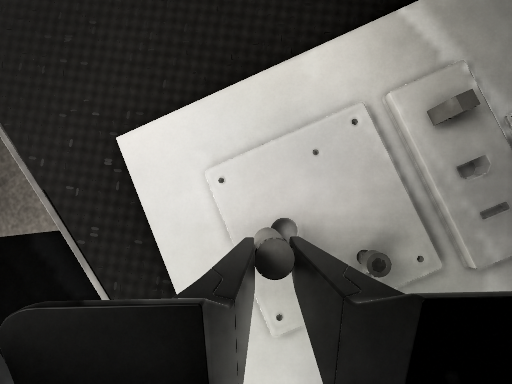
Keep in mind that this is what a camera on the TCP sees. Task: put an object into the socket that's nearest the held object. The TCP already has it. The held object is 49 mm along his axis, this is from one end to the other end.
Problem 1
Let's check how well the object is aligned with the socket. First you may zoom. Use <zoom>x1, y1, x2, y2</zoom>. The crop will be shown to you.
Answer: <zoom>210, 190, 320, 300</zoom>
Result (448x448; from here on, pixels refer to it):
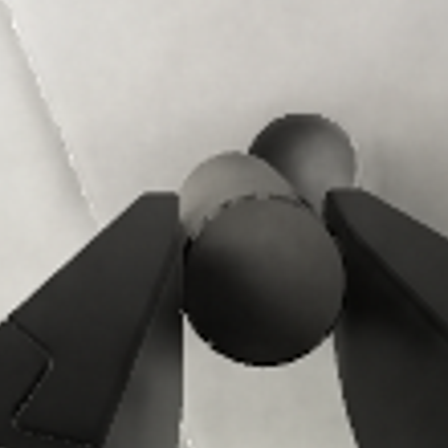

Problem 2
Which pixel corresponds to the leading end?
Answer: [233, 208]

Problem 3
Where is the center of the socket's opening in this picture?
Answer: [303, 170]

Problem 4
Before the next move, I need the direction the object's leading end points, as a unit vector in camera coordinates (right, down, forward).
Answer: [-0.01, 0.06, 1.00]

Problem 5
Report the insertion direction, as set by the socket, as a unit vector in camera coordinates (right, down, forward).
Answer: [0.07, 0.06, 1.00]

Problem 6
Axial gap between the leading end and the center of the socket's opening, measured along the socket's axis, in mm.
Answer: Hard to tell when looking along the axis: probably 6 to 22 mm. A look from the side would help.

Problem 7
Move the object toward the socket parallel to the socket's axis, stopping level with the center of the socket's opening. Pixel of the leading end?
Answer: [234, 201]

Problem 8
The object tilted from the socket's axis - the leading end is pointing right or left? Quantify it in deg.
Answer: left, 4°

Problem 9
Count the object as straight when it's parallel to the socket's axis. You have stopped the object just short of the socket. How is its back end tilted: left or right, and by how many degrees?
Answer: Right, 4°

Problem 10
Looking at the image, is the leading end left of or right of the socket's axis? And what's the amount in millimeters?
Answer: left, 10 mm

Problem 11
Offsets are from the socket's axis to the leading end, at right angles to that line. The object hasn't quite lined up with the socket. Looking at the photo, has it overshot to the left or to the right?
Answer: It has overshot to the left.

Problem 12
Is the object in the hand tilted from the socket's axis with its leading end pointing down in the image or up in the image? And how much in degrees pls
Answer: 0°

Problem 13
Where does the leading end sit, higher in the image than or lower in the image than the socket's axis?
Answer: lower

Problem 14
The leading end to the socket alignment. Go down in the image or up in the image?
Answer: up
